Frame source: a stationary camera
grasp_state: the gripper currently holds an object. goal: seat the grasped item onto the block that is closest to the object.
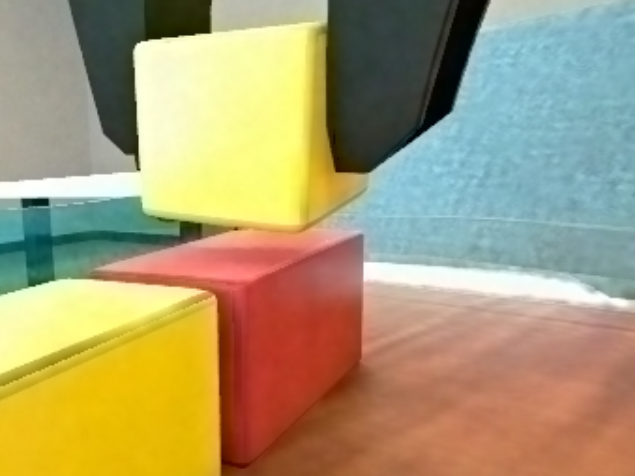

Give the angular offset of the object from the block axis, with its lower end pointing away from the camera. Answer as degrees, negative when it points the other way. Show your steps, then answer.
If it were straight, the object would be seen about 86° from end-on
It's seen about 75° from end-on
Its top leans 86 - 75 = 11° towards the camera, so its lower end points away from the camera
=> 11
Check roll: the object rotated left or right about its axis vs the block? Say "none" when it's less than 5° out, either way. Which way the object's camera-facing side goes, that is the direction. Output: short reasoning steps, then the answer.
Across its lower end, its midline runs from [182, 198] to [341, 214]
Matched to the block, that would run from [180, 199] to [342, 212]
So it's rolled about 3° left
=> none
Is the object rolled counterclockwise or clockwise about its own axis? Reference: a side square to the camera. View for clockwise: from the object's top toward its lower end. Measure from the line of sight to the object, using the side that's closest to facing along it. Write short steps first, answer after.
Across its lower end, its midline runs from [182, 198] to [341, 214]
Square to the camera, that would run from [170, 207] to [346, 203]
So it's rolled about 26° clockwise
=> Clockwise
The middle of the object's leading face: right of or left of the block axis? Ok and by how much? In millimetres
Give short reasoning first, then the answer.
Lower end at [254, 205], block at [240, 247]
Gap along the axis ≈ 8.5 mm
Pushed straight on, it lands at [254, 252]
Its miss has a component of 14.1 px right
Scale that way ≈ 5.61 px/mm
Offset = 14.1 / 5.61 = 2.5 mm
=> Right, 2.5 mm
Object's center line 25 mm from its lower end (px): [256, 57]
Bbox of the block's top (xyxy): [81, 228, 367, 281]
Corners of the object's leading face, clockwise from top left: [137, 217], [219, 182], [371, 193], [303, 238]
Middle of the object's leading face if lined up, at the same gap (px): [239, 203]
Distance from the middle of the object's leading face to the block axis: 7.6 mm
